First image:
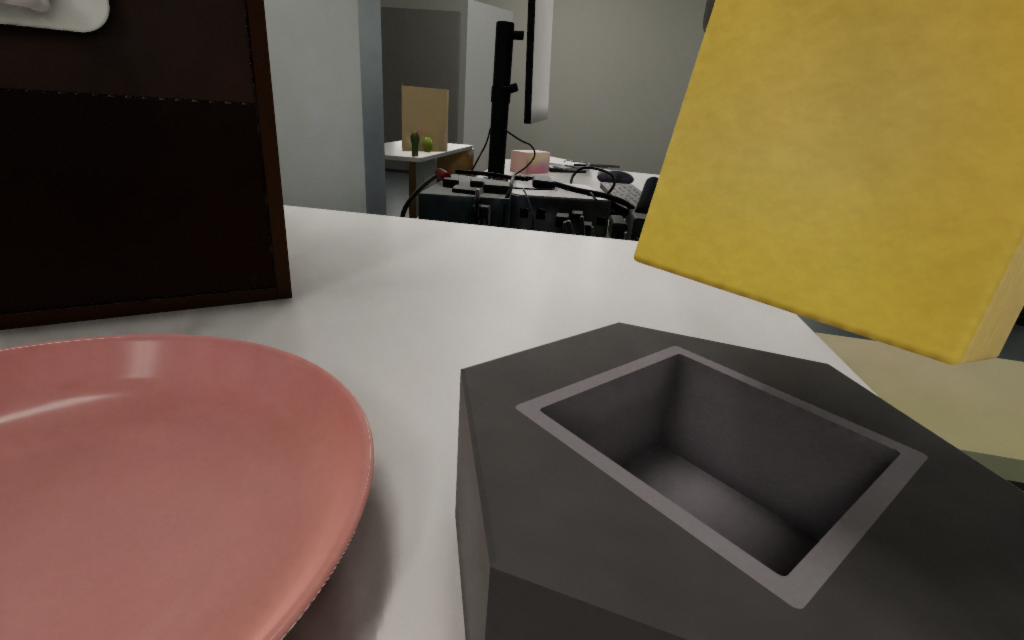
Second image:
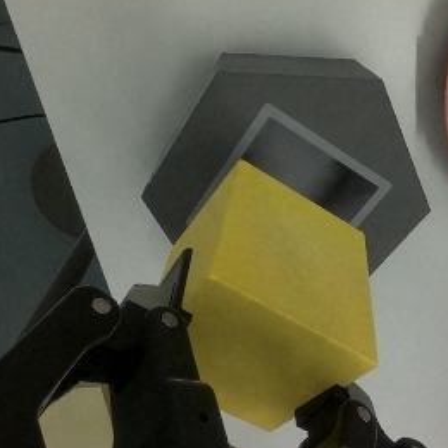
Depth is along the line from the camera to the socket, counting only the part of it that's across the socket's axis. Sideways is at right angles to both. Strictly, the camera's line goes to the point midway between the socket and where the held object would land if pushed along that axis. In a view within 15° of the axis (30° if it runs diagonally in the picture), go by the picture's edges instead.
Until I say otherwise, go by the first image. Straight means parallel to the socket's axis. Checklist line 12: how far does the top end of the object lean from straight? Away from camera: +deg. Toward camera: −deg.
13°

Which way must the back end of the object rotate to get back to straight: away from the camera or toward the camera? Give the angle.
Toward the camera, 13°

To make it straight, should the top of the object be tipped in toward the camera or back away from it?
It should be tipped 13 degrees in toward the camera.

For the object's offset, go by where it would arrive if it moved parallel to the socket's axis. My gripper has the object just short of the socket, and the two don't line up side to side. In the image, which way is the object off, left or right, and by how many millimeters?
Right, 12.9 mm

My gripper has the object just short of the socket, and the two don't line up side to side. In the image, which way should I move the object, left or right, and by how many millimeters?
Left, 12.9 mm

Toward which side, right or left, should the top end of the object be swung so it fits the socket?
left

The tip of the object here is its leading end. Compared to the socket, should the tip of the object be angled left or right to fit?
Right.
